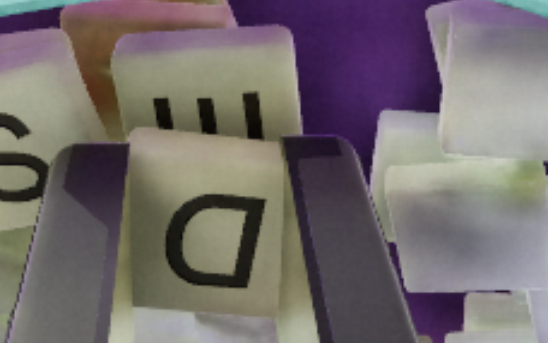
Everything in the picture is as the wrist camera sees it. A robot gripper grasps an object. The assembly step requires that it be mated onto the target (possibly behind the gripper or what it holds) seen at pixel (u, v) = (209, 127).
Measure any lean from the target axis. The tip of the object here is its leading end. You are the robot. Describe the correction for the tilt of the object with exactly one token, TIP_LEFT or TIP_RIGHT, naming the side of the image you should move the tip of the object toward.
TIP_RIGHT

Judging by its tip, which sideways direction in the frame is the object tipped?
Left

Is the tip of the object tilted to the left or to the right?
The tip is tilted to the left.

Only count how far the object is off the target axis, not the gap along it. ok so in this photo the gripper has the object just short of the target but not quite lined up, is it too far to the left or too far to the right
too far to the right

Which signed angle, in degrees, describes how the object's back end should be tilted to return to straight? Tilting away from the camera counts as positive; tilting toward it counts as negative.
+6°

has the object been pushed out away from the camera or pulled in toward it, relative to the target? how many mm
pushed out away from the camera, 7.4 mm

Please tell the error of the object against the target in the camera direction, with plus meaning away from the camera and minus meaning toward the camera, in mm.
+7.4 mm

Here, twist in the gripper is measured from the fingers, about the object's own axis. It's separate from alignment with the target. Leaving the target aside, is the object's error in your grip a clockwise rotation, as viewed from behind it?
Yes

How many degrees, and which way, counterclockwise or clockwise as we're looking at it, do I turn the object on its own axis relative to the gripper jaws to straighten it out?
8 degrees counterclockwise

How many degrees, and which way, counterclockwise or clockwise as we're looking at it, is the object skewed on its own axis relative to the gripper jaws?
8 degrees clockwise

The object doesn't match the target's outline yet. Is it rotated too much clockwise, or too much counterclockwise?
It's rotated too much clockwise.

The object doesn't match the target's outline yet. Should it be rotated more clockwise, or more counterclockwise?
It should be rotated more counterclockwise.

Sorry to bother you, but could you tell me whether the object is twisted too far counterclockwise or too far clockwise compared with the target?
Clockwise
